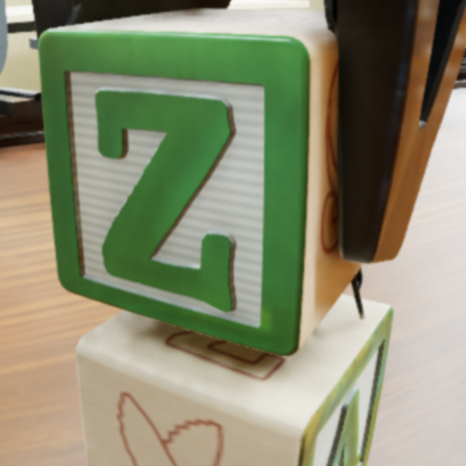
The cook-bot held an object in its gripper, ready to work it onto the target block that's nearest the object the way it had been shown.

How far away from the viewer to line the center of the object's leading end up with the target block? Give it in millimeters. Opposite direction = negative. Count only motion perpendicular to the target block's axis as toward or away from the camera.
-1.7
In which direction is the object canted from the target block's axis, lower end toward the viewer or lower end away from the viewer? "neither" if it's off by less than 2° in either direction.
neither
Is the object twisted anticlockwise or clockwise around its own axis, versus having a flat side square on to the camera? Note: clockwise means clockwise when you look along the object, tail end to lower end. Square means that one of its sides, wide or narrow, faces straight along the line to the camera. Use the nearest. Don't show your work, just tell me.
clockwise
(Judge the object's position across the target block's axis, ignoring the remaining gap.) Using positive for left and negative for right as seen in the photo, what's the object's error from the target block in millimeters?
+1.8 mm
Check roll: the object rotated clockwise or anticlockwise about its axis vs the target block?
anticlockwise
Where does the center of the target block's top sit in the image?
(244, 323)
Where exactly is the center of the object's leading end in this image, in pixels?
(231, 270)
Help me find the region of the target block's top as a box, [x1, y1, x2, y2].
[71, 255, 397, 428]
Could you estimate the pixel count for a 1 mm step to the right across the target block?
8.0
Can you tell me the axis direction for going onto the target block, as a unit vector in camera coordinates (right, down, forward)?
[0.02, 0.97, 0.23]
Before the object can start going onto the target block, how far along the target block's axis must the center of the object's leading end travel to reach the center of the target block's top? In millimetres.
6.6 mm
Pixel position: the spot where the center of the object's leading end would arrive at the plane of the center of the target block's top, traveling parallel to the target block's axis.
(230, 316)
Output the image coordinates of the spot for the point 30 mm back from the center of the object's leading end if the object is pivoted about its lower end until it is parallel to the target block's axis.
(232, 22)
